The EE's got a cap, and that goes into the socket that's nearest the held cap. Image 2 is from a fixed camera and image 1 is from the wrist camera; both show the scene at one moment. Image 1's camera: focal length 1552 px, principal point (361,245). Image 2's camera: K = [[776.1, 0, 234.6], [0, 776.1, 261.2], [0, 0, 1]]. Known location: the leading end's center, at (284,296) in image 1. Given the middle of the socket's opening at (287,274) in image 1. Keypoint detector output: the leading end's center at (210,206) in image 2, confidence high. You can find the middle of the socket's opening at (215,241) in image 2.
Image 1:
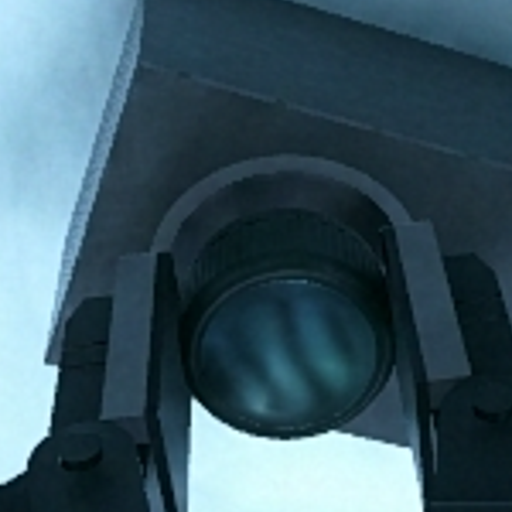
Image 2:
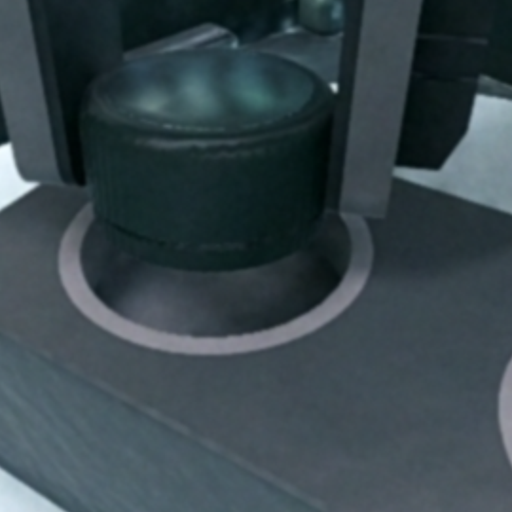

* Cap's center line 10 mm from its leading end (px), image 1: (287,334)
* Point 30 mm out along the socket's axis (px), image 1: (292,407)
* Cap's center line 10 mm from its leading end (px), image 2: (210,132)
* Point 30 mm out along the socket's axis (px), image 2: (204,11)
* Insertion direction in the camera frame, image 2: [0.02, 0.77, 0.64]
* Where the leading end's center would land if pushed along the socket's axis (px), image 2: (212,241)
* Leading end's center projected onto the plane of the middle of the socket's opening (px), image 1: (284,275)
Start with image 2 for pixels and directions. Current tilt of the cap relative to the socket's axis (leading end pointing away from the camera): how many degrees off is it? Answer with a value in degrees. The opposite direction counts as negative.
-5
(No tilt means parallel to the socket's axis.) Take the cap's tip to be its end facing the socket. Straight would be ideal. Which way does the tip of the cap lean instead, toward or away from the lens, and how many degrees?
Toward the lens, 5°
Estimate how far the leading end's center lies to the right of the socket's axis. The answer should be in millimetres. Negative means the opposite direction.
-0.4
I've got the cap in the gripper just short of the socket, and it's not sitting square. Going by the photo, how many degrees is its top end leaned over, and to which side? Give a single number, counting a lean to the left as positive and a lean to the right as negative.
-2°
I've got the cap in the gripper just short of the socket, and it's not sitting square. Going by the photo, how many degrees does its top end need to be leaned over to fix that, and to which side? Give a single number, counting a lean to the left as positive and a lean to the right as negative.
2°
